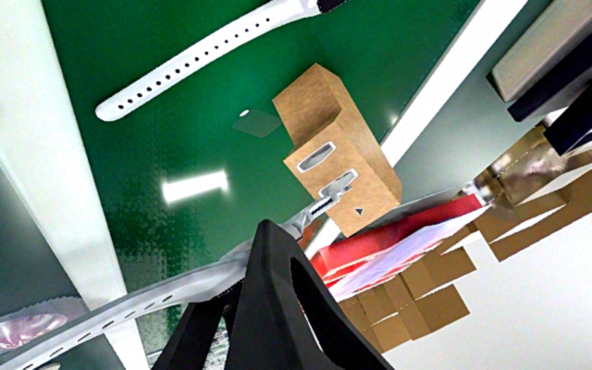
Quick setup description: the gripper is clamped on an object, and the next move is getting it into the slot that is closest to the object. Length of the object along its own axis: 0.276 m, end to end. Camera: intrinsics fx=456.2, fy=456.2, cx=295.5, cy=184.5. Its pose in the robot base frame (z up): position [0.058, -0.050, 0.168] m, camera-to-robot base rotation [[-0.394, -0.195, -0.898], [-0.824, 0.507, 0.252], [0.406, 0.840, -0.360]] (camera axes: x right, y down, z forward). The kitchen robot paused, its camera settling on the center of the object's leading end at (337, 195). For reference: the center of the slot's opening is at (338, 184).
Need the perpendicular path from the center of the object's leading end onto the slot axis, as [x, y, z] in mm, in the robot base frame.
[1.8, -0.4, -2.7]
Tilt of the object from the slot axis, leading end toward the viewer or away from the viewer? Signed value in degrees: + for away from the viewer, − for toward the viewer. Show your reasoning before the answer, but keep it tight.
Leading end at (337, 195)
50 mm back along its center line: (313, 210)
If it were straight, that would be at (321, 235)
The difference has a component of 18.5 px toward the viewer
At about 1.83 px/mm, that's 18.5 / 1.83 = 10.1 mm
Its tail end leans asin(10.1 / 50) = 12° that way, so its leading end points away from the viewer
Final answer: 12
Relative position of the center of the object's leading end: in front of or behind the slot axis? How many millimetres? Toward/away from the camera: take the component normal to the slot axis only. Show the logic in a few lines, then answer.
Leading end at (337, 195), slot at (338, 184)
Gap along the axis ≈ 9.9 mm
Pushed straight in, it lands at (340, 189)
Its miss has a component of 3.4 px away from the viewer
Scale that way ≈ 1.53 px/mm
Offset = 3.4 / 1.53 = 2.2 mm
Final answer: Behind, 2.2 mm
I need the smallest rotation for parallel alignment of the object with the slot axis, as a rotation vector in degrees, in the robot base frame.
[0, -15, 4]
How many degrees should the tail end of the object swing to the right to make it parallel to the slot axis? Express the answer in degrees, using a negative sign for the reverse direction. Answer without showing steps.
10
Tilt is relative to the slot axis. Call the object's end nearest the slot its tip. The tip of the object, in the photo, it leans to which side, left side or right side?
right
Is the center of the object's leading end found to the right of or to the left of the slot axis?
Right
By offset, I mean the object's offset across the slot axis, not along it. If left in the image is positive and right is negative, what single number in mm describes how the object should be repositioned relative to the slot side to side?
+2.3 mm
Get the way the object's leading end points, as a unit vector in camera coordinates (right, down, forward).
[0.32, -0.12, 0.94]
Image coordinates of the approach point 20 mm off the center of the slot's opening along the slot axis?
(332, 197)
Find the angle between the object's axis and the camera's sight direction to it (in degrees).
16°
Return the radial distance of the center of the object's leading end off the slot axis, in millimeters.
3.2 mm
